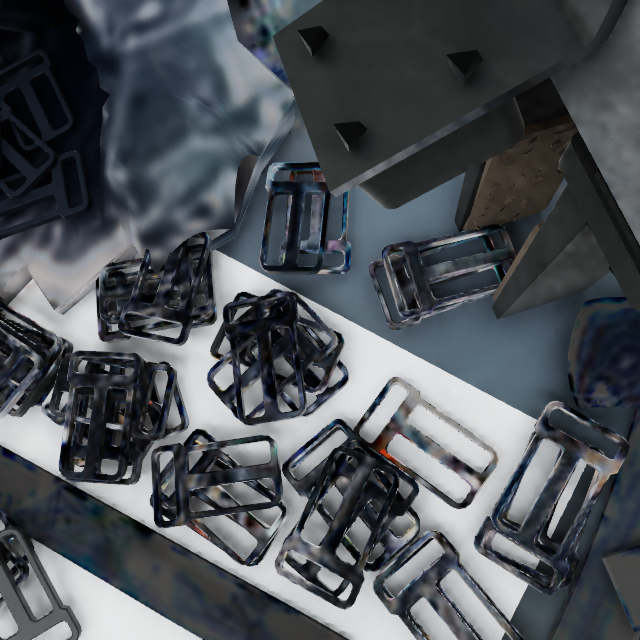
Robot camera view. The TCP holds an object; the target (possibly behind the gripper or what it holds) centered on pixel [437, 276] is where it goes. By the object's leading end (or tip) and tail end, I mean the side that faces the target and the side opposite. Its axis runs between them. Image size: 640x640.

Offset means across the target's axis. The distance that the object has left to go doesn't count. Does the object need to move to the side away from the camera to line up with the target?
No

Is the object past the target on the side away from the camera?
Yes

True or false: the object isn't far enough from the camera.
False

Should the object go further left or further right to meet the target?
left

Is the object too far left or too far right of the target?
right

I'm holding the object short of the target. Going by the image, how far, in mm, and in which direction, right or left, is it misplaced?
3.6 mm, right

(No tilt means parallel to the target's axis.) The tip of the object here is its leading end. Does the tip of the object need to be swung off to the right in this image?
Yes.

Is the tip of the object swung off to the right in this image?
No.

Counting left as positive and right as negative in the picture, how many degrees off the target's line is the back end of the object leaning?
-5°
